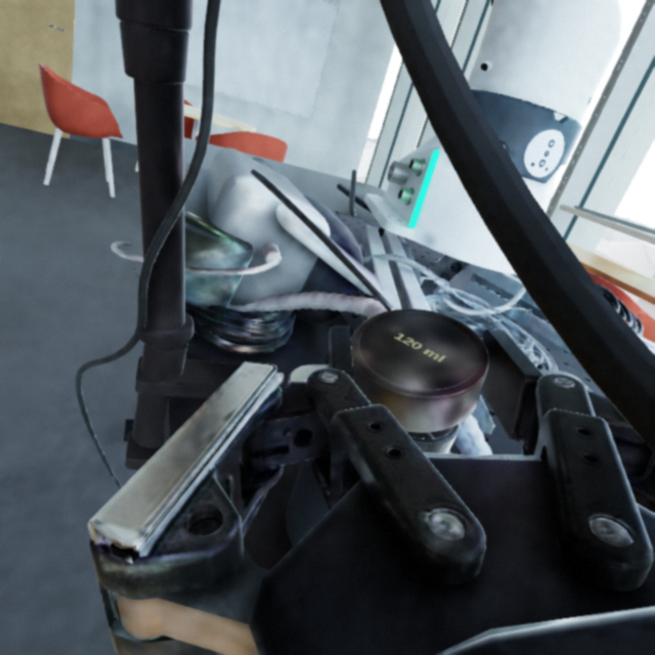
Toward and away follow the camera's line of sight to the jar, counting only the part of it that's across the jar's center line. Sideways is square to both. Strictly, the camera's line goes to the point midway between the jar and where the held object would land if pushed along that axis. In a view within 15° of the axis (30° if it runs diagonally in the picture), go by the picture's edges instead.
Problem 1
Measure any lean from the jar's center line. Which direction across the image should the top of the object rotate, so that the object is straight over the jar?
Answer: Right
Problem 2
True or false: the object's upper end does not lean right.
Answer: true
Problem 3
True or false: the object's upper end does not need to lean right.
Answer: false
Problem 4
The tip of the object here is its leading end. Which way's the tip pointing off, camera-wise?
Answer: Away from the camera.
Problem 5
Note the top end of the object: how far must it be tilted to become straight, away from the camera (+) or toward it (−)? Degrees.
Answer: 15°
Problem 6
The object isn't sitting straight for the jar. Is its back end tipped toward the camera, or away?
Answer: Toward
